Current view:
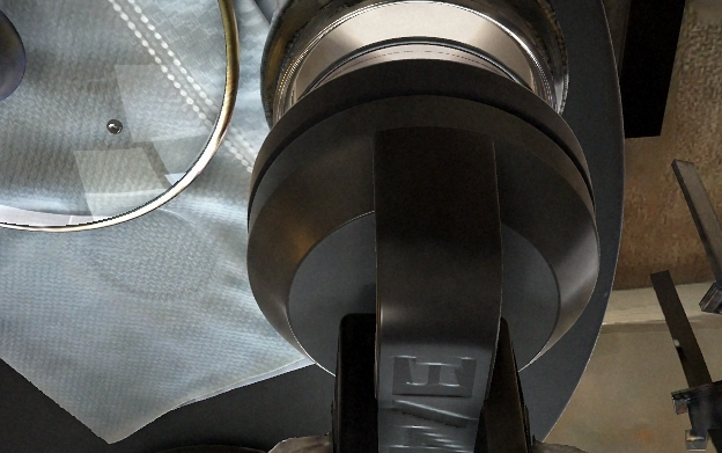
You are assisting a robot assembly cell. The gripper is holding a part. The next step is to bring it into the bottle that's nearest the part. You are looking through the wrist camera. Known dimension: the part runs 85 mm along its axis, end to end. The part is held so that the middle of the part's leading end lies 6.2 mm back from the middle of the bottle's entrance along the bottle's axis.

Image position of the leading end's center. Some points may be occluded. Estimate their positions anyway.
[414, 154]
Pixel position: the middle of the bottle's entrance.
[413, 130]
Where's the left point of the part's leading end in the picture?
[285, 159]
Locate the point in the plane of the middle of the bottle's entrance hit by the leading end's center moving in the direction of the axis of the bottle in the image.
[414, 140]
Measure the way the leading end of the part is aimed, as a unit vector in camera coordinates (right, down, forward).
[0.04, -0.66, 0.75]
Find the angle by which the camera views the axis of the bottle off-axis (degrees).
33°
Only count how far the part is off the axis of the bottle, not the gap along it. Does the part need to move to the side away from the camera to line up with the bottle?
No
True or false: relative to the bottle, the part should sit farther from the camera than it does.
False
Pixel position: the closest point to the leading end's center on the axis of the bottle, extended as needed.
[413, 144]
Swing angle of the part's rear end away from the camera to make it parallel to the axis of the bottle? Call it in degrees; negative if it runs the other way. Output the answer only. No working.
-1
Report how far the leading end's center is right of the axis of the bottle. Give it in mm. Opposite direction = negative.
0
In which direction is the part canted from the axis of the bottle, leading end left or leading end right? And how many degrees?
0°
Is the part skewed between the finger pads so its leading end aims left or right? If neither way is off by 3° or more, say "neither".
neither
